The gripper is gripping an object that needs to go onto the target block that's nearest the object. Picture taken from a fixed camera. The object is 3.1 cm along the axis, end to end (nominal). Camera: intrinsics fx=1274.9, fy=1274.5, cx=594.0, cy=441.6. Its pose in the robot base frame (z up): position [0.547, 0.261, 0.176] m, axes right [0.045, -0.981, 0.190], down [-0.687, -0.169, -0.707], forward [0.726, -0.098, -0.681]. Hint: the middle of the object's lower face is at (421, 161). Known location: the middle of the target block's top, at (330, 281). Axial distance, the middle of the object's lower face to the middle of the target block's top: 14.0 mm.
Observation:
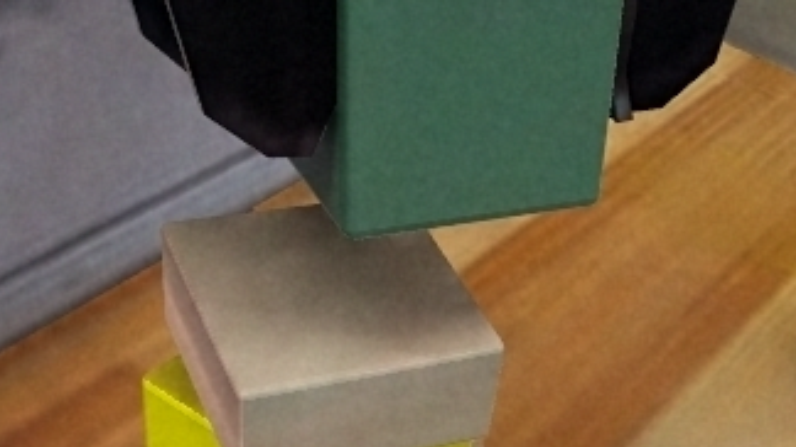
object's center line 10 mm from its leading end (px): (424, 68)
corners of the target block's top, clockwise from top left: (156, 219), (405, 189), (509, 346), (237, 397)
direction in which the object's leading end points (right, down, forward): [-0.11, 0.80, 0.59]
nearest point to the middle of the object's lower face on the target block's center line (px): (337, 172)
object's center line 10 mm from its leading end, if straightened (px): (431, 75)
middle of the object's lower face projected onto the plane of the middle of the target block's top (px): (409, 268)
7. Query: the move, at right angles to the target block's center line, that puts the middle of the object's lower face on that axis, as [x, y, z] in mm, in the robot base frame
[-5.0, 7.8, 0.0]
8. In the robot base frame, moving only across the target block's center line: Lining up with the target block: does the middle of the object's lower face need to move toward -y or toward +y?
+y
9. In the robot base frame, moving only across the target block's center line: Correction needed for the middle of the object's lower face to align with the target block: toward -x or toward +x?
-x
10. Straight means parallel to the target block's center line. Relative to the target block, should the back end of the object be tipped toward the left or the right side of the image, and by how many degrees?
Toward the right side, 4 degrees
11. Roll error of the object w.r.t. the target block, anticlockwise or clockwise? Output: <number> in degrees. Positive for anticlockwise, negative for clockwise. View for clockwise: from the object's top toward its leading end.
-1
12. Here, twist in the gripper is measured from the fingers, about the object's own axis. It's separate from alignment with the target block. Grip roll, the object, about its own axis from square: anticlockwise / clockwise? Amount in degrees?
0°
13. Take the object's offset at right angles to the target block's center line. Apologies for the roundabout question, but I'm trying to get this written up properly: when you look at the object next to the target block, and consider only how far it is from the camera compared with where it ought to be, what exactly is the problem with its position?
It's too far from the camera
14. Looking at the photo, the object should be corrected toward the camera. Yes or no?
Yes
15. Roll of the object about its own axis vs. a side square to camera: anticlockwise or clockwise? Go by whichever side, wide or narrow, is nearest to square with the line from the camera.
anticlockwise
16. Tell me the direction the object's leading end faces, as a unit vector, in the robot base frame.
[-0.12, -0.09, -0.99]
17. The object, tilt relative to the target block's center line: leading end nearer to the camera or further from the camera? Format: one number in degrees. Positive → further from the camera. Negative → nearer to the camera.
-8
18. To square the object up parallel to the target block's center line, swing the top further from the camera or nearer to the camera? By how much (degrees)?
nearer, 8°
